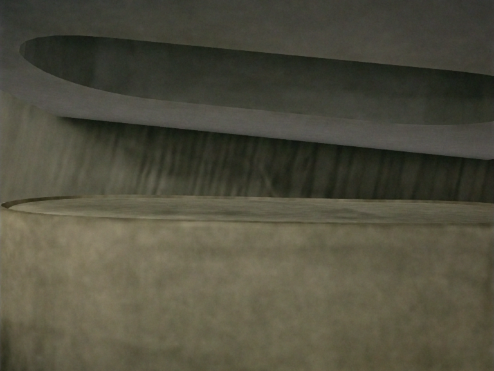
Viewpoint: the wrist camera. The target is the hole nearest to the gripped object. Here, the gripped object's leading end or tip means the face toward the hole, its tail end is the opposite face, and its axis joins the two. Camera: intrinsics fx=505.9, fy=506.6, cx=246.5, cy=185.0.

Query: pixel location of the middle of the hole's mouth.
(275, 89)
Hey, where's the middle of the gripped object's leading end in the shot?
(276, 204)
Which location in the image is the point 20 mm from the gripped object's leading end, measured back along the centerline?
(274, 351)
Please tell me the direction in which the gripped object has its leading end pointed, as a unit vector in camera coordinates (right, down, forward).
[0.01, -1.00, -0.05]
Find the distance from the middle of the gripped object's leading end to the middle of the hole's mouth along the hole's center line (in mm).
17.2 mm
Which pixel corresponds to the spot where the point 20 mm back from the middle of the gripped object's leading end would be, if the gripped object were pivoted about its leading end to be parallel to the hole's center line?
(261, 355)
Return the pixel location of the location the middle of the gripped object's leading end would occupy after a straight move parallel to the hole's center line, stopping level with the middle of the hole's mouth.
(290, 77)
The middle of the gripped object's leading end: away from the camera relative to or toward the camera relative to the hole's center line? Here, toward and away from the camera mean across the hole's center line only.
toward
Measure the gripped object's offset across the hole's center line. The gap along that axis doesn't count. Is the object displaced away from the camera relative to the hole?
No
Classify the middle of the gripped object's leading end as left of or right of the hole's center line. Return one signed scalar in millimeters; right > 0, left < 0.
+1.9
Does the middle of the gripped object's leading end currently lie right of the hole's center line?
yes
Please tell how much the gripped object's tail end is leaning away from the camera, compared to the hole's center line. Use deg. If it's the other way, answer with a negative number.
+6
